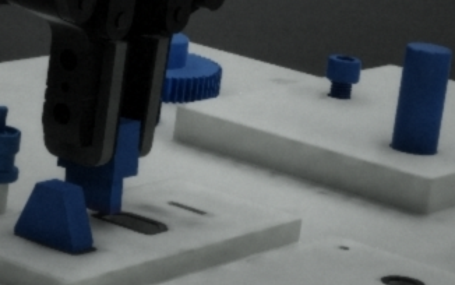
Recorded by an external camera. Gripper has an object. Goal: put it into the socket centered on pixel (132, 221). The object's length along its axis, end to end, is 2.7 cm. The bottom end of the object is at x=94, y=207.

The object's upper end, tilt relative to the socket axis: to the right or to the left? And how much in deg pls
2° left

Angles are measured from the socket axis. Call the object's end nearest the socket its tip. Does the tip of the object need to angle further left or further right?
Further left

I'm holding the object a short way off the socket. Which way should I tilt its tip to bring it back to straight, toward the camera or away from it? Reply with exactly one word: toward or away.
away

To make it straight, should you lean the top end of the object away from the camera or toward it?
toward

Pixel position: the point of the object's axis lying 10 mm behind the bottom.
x=96, y=174

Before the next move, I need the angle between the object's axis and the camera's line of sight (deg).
77

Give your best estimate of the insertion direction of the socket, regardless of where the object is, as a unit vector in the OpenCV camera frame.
[-0.12, 0.96, 0.25]

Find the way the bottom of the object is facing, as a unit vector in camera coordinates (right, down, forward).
[-0.08, 0.98, 0.20]

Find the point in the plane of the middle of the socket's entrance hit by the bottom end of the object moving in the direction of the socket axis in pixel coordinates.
x=93, y=217

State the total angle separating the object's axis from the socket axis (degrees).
4
